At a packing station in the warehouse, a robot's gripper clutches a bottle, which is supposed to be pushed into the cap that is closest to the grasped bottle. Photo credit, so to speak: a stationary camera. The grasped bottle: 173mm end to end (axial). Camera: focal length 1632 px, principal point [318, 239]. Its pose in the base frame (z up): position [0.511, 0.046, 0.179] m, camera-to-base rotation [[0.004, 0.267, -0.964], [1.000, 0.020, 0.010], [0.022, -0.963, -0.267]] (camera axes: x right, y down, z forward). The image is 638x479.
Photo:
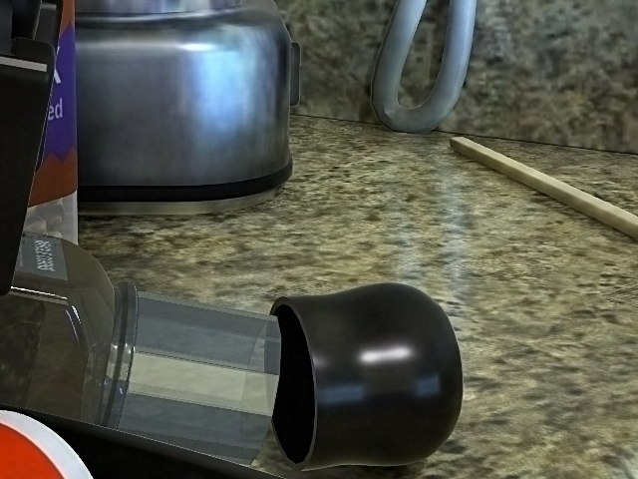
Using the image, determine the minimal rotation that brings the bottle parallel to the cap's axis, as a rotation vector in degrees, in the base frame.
[12, 4, 8]
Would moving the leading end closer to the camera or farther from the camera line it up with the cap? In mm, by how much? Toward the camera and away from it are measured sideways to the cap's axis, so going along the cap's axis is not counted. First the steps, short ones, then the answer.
Leading end at [259, 389], cap at [289, 383]
Gap along the axis ≈ 7.4 mm
Pushed straight in, it lands at [285, 386]
Its miss has a component of 3.7 px farther from the camera
Scale that way ≈ 1.09 px/mm
Offset = 3.7 / 1.09 = 3.4 mm
So: closer, 3.4 mm
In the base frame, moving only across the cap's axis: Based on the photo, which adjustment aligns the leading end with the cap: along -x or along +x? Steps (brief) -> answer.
Move down in the image ≈ -0.6 mm, along [0.35, 0.12, -0.93]
Move farther from the camera ≈ -3.4 mm, along [-0.88, -0.29, -0.37]
x: -0.6 × 0.35 + -3.4 × -0.88 = 2.8 mm
So: +x
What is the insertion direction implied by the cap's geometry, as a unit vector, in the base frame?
[-0.32, 0.95, 0.00]
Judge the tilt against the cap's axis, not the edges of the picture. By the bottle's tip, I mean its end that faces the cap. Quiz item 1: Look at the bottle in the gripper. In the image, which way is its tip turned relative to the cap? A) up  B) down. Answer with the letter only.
B
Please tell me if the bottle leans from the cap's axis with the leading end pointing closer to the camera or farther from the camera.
closer
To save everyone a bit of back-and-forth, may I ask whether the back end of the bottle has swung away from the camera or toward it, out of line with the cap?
Away
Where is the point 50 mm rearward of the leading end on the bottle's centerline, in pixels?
[73, 357]
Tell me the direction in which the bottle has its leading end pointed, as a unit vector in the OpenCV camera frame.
[0.95, 0.18, 0.24]
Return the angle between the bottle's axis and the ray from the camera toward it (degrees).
77°
